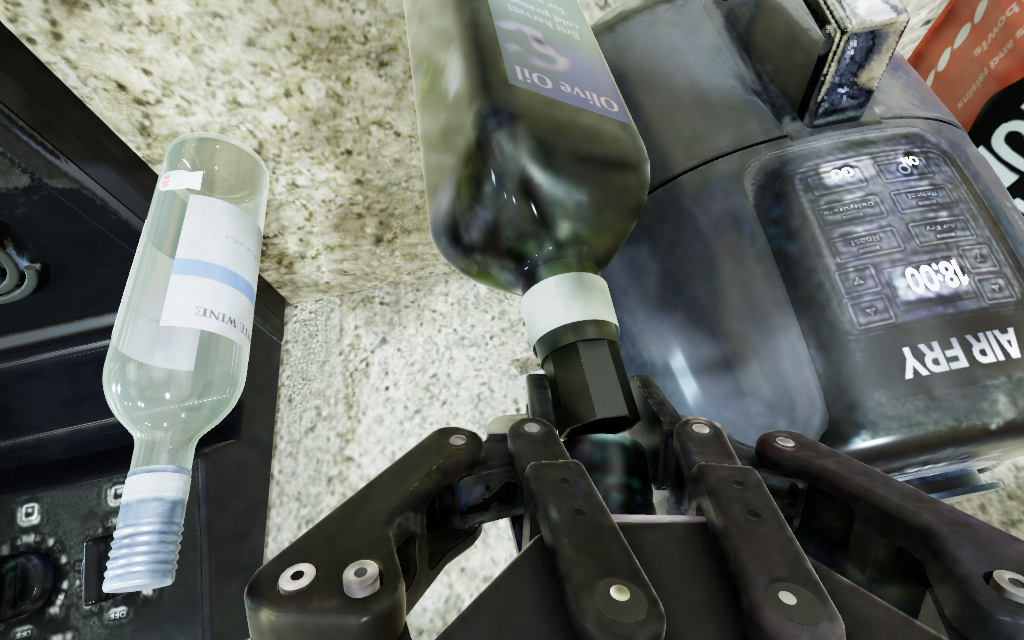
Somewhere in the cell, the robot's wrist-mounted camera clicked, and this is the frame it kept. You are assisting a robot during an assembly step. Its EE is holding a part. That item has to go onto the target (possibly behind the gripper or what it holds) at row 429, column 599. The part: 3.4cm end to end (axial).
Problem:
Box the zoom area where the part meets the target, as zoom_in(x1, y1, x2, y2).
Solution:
zoom_in(500, 360, 650, 510)
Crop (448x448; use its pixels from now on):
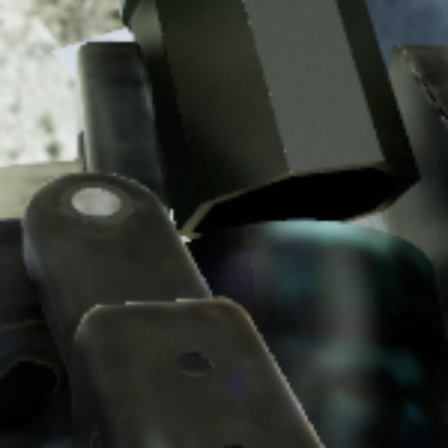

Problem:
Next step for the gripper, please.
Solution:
Tilt the part's back end 8 degrees right and 12 degrees away from the camera, pivoting on its leading end. Shift the part 3 mm right and 4 mm towards the camera. Then slide it straight on.
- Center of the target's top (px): (297, 207)
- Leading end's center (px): (284, 287)
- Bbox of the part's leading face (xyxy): [137, 220, 434, 346]
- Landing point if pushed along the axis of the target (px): (268, 225)
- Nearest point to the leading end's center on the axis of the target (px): (314, 271)
